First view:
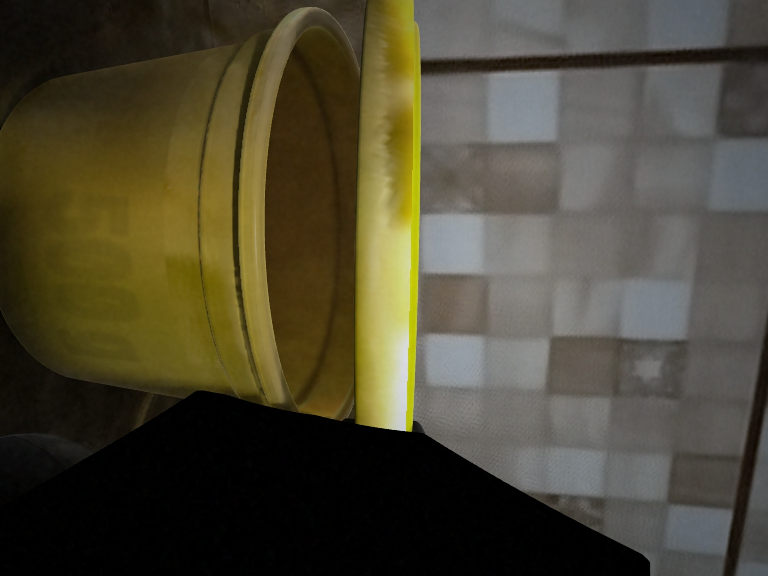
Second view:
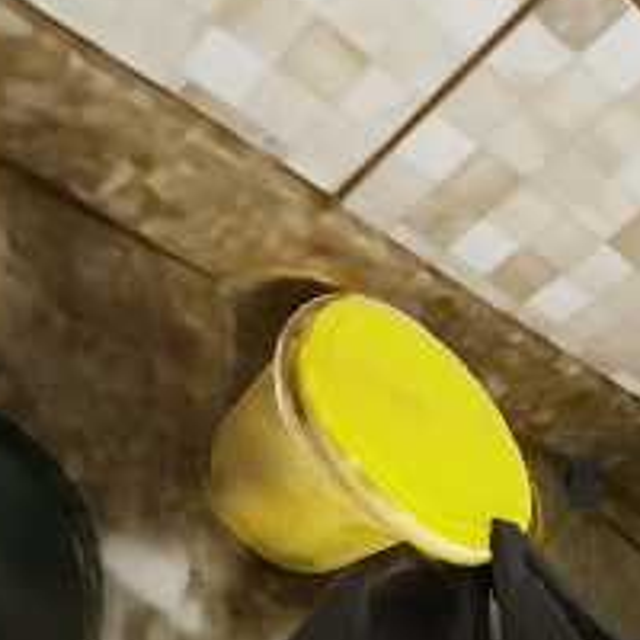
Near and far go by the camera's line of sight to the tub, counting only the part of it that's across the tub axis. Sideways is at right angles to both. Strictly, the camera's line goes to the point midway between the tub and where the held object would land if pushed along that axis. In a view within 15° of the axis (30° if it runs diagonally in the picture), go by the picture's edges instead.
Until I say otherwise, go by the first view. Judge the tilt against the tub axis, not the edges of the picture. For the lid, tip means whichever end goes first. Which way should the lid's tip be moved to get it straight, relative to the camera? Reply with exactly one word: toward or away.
away
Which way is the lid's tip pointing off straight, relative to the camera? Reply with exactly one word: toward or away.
toward
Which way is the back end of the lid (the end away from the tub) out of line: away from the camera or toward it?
Away from the camera
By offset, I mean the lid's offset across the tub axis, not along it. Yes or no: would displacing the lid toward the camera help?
No
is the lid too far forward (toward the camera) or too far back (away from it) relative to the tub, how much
too far forward, 18.4 mm
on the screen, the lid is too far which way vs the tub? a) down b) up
a
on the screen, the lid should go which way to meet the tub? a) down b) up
b
